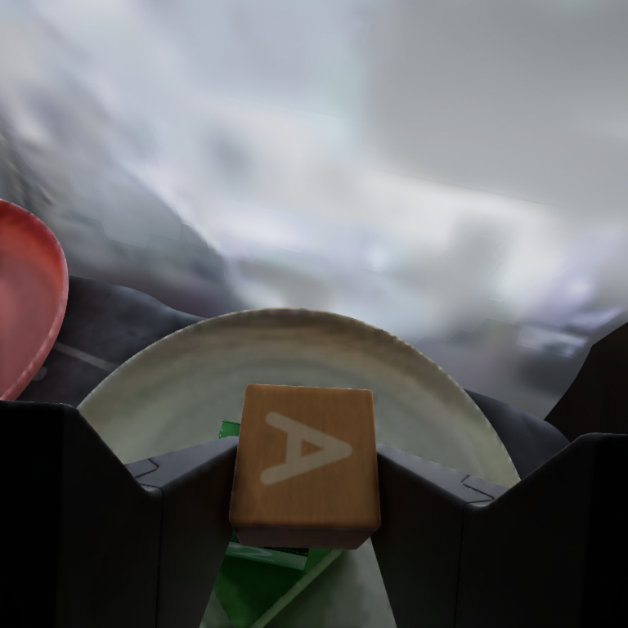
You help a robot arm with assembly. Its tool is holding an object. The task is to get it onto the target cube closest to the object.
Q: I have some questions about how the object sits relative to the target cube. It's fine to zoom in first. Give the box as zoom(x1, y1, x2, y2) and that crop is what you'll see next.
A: zoom(100, 310, 410, 620)
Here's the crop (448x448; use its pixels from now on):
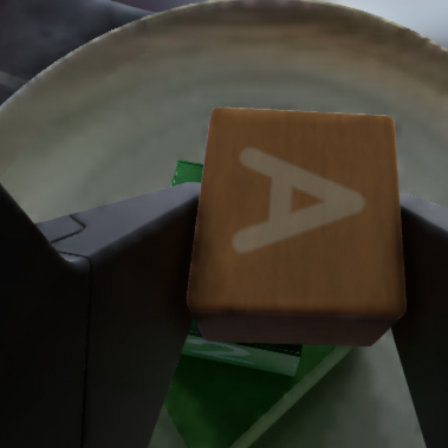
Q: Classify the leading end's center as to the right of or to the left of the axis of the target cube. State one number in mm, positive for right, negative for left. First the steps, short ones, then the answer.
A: Leading end at (291, 254), target cube at (234, 249)
Gap along the axis ≈ 5.3 mm
Pushed straight on, it lands at (290, 262)
Its miss has a component of 56.6 px right
Scale that way ≈ 5.33 px/mm
Offset = 56.6 / 5.33 = 10.6 mm
Answer: 10.6
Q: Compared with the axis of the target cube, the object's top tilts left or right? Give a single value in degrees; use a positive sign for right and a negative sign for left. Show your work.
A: Leading end at (291, 254)
20 mm back along its center line: (297, 219)
If it were straight, that would be at (297, 217)
The difference has a component of 0.4 px right
At about 6.44 px/mm, that's 0.4 / 6.44 = 0.1 mm
Its top leans asin(0.1 / 20) = 0° that way
Answer: 0
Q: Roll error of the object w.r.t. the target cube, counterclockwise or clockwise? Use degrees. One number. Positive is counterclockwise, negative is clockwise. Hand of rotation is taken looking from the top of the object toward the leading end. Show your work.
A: Across its leading end, its midline runs from (211, 250) to (371, 257)
Matched to the target cube, that would run from (213, 239) to (371, 269)
So it's rolled about 8° counterclockwise
Answer: 8
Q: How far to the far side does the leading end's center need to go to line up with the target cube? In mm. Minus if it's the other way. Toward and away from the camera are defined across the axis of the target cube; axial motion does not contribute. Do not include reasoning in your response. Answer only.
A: 2.5
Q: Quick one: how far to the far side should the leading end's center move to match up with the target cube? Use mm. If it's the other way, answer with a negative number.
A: 2.5
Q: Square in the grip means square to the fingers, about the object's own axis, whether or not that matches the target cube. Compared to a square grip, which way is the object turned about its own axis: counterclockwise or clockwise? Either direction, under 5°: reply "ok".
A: ok
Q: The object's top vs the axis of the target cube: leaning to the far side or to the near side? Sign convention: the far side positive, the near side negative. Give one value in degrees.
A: -1
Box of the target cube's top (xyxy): [126, 158, 327, 358]
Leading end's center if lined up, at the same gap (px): (233, 241)
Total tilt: 1°
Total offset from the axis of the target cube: 10.9 mm
